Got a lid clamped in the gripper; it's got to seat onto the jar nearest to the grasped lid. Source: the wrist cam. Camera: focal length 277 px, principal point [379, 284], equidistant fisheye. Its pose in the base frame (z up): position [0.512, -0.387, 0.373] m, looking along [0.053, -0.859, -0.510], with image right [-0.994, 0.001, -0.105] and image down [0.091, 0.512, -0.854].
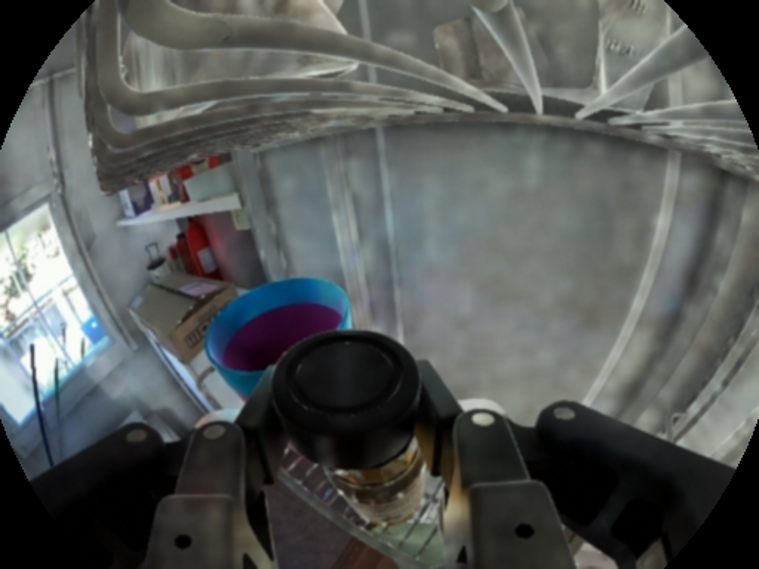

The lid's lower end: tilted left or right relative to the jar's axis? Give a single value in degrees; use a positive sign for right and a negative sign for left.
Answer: -7

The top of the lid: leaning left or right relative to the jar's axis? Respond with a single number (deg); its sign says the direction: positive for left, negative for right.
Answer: -7

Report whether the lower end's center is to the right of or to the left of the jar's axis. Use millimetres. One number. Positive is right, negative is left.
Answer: -3

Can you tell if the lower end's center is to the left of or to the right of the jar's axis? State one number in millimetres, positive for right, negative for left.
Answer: -3

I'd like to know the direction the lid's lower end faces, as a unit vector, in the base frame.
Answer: [0.09, 0.08, -0.99]

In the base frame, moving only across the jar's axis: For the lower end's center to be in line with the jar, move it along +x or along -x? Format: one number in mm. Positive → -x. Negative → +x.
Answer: 3

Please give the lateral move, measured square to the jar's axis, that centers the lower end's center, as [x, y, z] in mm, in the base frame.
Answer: [-3.2, -0.7, 0.0]
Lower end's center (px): [349, 412]
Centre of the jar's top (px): [362, 421]
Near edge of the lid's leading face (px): [368, 468]
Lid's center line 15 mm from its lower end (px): [345, 381]
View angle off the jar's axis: 32 degrees
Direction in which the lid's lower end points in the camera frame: [0.01, 0.90, 0.44]
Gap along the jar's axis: 7 mm
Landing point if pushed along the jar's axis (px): [353, 423]
